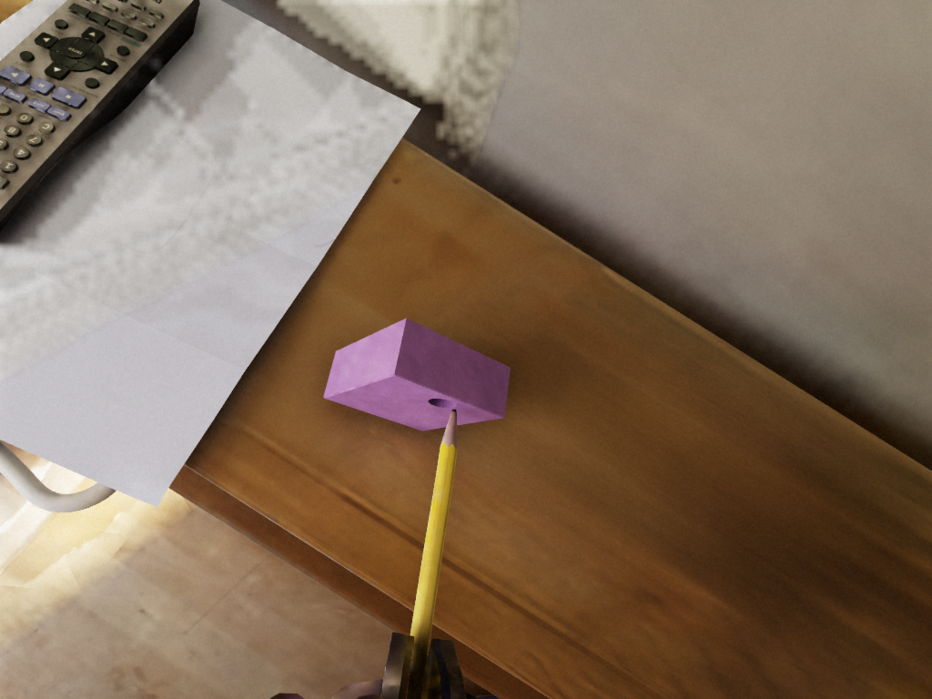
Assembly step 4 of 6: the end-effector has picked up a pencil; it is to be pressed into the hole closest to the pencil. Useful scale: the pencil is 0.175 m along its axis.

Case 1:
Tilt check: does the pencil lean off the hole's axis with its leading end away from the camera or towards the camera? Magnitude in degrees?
away, 4°
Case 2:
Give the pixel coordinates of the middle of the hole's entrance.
(442, 403)
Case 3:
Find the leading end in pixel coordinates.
(454, 408)
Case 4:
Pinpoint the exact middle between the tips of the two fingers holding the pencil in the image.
(415, 668)
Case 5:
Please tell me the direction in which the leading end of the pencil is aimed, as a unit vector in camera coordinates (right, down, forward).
[0.14, -0.88, 0.45]
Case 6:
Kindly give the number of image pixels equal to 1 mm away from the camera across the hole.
0.7
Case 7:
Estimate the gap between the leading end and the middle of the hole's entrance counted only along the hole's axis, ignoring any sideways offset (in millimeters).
1.4 mm
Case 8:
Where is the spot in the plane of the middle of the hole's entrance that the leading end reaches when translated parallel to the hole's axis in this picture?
(455, 405)
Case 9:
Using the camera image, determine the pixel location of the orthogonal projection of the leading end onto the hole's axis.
(441, 406)
